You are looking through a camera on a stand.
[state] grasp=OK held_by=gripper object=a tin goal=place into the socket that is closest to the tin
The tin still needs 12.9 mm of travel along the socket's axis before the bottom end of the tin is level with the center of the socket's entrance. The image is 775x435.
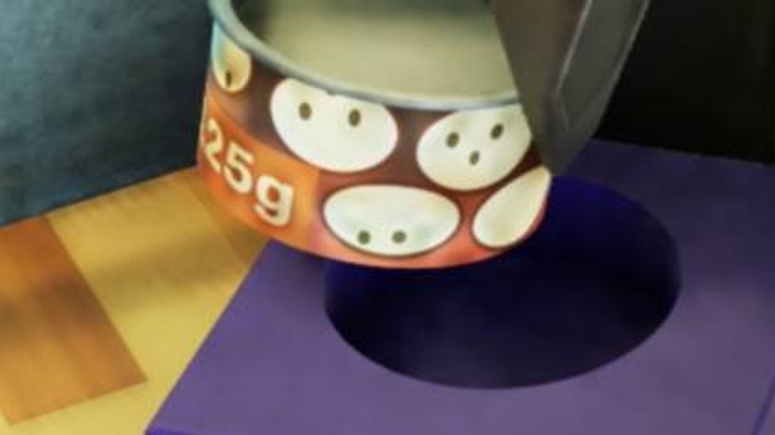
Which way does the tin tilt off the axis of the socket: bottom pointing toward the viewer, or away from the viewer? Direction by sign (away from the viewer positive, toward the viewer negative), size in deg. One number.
-5
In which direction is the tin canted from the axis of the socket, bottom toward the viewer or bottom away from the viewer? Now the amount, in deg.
5° toward
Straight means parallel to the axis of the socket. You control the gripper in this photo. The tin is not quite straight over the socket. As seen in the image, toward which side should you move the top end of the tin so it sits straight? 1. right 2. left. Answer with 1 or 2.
2
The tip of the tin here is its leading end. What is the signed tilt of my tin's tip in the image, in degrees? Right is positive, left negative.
-13°
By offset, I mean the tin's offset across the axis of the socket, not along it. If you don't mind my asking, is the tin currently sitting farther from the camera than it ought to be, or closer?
farther
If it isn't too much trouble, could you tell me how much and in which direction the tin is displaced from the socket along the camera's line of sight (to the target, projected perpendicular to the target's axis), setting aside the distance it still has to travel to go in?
15 mm away from the camera
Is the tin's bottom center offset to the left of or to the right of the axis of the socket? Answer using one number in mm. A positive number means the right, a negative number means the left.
-21
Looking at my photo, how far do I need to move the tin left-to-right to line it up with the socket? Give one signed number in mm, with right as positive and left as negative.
+21 mm
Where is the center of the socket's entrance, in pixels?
[500, 275]
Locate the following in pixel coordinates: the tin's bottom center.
[371, 176]
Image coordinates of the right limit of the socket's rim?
[681, 261]
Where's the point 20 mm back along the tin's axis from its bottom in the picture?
[388, 76]
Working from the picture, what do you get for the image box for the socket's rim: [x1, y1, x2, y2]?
[321, 171, 682, 389]
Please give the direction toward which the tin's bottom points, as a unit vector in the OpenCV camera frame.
[-0.14, 0.84, 0.53]
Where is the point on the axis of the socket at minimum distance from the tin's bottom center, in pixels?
[497, 215]
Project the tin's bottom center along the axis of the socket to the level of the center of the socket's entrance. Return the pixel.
[377, 235]
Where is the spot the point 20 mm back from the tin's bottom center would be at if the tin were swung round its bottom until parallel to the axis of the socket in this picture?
[363, 81]
